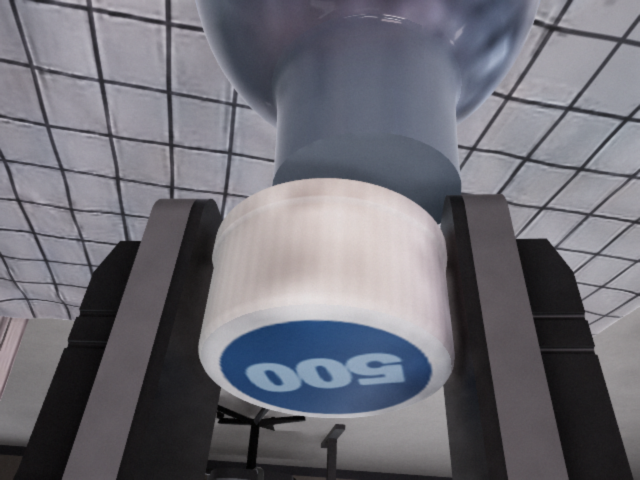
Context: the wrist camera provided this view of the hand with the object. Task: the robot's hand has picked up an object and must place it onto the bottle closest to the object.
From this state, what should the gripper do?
Tilt the object's back end 7 degrees farther from the camera, pivoting on its leading end. Move the object 4.6 mm right and 5.7 mm closer to the camera. Then slide it straight on.
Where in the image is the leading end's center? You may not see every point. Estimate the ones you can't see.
x=330, y=257
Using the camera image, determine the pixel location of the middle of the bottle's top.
x=365, y=196
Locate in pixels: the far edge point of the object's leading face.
x=331, y=316
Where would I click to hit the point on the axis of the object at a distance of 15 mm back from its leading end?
x=325, y=357
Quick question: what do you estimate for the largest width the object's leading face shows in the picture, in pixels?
230 px
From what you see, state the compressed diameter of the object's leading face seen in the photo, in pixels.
139 px
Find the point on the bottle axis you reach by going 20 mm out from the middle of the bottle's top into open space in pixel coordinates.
x=365, y=337
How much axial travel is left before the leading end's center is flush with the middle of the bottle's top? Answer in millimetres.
6.3 mm
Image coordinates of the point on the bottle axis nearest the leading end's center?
x=365, y=236
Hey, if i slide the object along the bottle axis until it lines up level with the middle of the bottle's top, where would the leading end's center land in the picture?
x=331, y=219
